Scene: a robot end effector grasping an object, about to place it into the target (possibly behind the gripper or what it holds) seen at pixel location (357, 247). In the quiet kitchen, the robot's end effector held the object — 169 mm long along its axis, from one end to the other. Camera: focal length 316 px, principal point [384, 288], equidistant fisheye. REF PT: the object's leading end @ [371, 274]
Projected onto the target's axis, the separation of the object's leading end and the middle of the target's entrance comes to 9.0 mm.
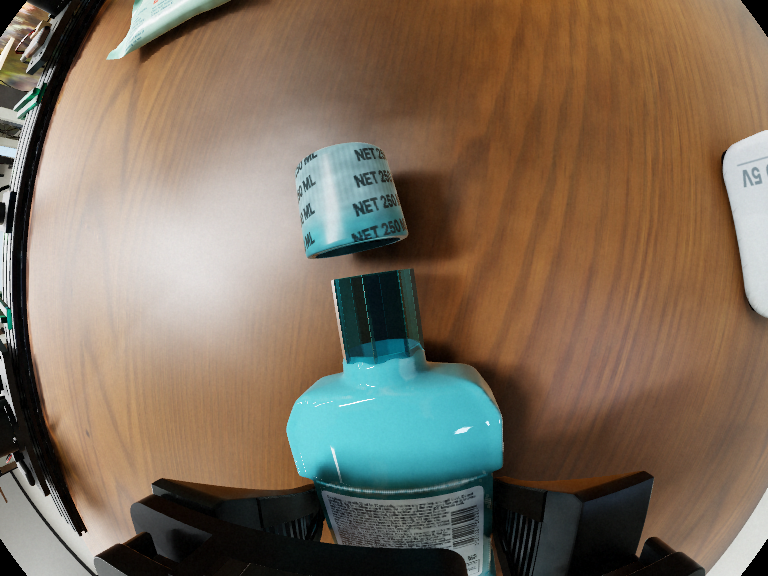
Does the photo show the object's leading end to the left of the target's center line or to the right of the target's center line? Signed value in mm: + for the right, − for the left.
+2
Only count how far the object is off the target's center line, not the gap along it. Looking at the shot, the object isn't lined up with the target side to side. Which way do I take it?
Left
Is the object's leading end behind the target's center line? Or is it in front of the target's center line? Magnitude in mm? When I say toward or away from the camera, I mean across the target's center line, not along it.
Hard to tell from this view: probably between 2 mm in front and 12 mm behind. A closer look or another angle would help.
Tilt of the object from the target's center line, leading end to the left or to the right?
right
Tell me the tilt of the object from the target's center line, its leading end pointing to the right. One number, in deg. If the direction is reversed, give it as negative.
+4
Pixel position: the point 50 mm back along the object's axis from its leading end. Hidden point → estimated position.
[393, 417]
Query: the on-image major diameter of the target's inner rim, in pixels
87 px
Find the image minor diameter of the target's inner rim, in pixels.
9 px
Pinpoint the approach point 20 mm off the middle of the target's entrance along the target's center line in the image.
[371, 309]
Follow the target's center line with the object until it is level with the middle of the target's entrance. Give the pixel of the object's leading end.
[365, 247]
